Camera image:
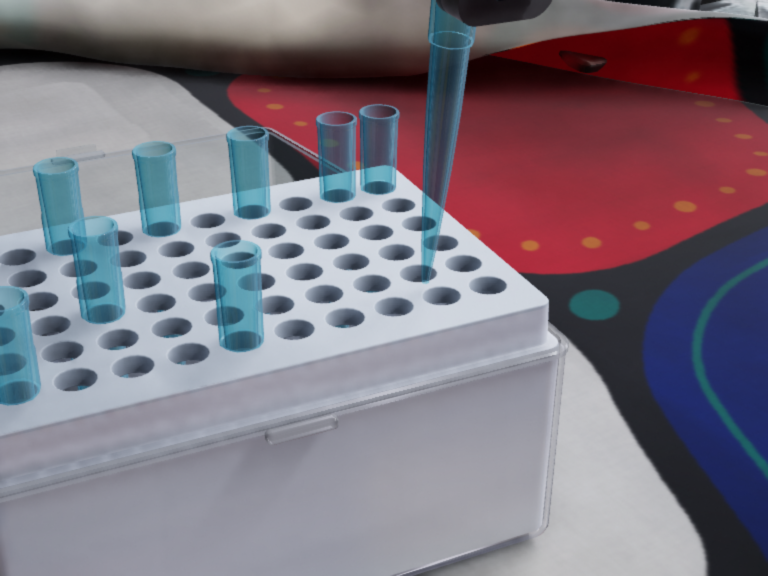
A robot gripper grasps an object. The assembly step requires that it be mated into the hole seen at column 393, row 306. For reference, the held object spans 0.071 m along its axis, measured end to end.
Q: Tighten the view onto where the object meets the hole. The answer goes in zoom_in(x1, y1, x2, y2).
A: zoom_in(330, 120, 560, 350)
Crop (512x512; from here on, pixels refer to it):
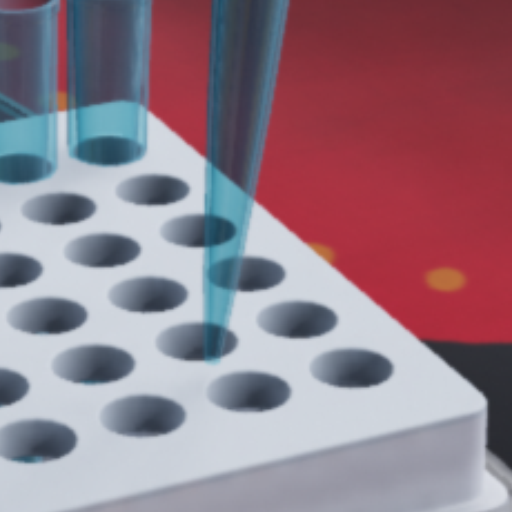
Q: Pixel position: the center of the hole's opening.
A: (141, 415)
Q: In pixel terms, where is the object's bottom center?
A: (212, 360)
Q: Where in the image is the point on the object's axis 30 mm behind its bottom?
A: (243, 65)
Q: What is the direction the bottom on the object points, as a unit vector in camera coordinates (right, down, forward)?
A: [-0.07, 0.83, 0.55]
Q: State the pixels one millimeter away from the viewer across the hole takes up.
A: 5.5
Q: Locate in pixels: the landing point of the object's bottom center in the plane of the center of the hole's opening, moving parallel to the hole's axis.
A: (211, 376)
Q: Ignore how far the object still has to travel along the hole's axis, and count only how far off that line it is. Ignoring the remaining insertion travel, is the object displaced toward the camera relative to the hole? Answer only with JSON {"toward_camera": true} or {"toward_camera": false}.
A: {"toward_camera": false}
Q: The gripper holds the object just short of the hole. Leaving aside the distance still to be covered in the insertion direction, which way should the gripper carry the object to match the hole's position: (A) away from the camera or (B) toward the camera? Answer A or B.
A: B
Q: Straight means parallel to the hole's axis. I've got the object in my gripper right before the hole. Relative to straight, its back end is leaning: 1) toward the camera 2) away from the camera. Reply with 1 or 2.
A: 1
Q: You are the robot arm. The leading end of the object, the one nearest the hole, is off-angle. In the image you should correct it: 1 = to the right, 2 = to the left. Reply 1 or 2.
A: 1
